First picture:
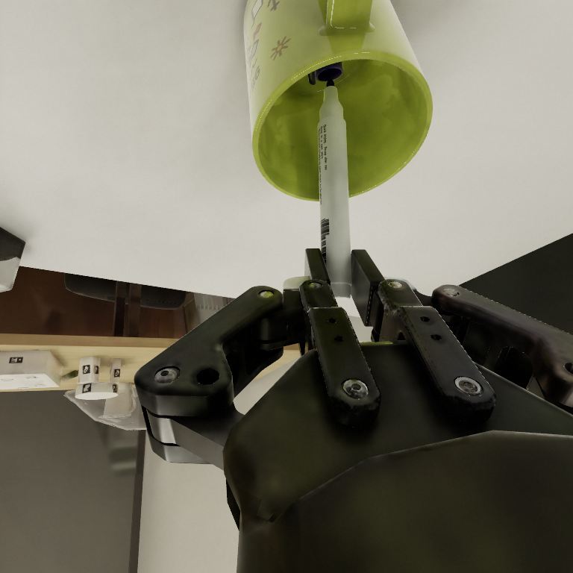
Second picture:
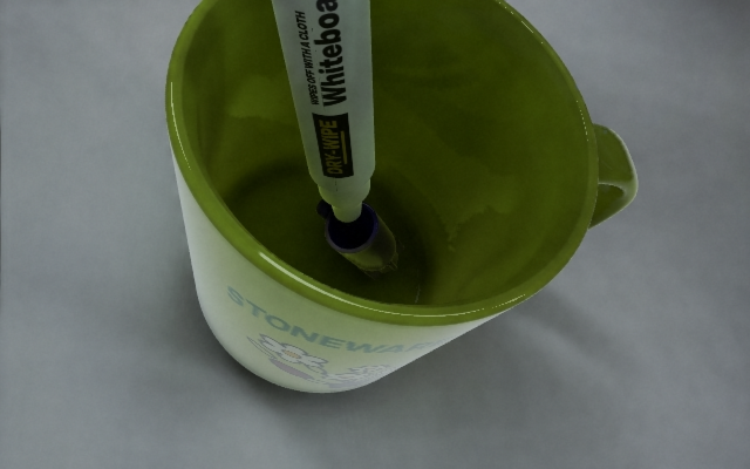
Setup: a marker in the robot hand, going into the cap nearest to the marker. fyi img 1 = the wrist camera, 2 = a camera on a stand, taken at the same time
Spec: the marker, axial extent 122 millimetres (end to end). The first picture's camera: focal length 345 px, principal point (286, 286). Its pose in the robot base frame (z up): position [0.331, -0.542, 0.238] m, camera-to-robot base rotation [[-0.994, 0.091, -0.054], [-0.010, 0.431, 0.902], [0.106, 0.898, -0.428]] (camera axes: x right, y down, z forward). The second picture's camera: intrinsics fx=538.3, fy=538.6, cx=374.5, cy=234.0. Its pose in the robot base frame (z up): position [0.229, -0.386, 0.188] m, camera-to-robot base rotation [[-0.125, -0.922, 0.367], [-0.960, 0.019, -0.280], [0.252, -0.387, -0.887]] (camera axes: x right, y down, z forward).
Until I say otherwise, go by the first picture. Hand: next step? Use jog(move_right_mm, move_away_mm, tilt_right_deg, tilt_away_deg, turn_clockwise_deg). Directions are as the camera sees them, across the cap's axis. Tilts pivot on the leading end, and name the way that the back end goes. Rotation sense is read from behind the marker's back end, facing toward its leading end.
jog(-0.1, 0.2, 4, 17, 0)
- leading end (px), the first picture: (330, 78)
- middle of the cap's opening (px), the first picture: (329, 74)
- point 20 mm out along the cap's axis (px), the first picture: (334, 112)
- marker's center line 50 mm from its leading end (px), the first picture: (332, 162)
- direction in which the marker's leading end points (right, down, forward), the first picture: [0.00, -0.98, 0.18]
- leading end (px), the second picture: (349, 223)
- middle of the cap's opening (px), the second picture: (350, 226)
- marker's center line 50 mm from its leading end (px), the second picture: (333, 98)
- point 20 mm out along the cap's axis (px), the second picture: (325, 201)
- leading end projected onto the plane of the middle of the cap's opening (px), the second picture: (351, 226)
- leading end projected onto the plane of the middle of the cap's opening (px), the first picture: (329, 74)

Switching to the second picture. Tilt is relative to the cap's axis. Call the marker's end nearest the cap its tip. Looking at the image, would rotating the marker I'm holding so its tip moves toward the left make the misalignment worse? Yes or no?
Yes

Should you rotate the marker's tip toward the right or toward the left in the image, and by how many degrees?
Toward the right, 14°
